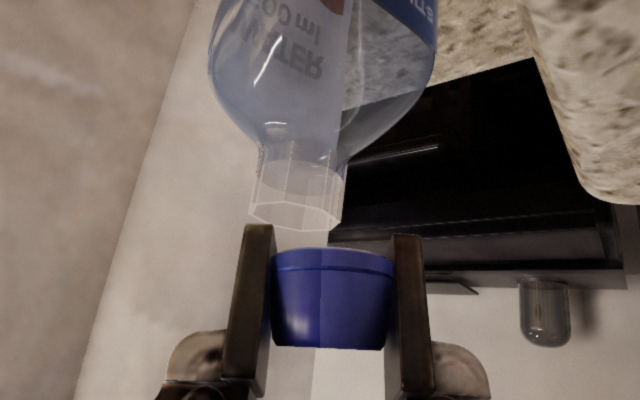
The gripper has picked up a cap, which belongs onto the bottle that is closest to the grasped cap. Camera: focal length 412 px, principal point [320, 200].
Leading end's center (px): [331, 260]
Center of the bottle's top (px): [293, 218]
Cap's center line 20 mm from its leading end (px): [328, 341]
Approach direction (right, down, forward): [0.13, -0.93, 0.35]
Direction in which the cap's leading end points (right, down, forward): [0.05, -0.94, 0.34]
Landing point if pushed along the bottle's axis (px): [336, 220]
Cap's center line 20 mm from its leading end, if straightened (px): [321, 340]
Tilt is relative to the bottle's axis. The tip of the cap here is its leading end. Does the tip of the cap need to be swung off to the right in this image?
Yes.
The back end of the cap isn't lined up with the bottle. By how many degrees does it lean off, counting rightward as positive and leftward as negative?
+5°
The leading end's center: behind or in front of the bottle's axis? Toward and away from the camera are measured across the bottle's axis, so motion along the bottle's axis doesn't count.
In front
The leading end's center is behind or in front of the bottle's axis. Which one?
In front
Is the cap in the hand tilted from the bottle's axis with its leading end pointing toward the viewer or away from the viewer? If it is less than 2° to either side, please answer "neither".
neither
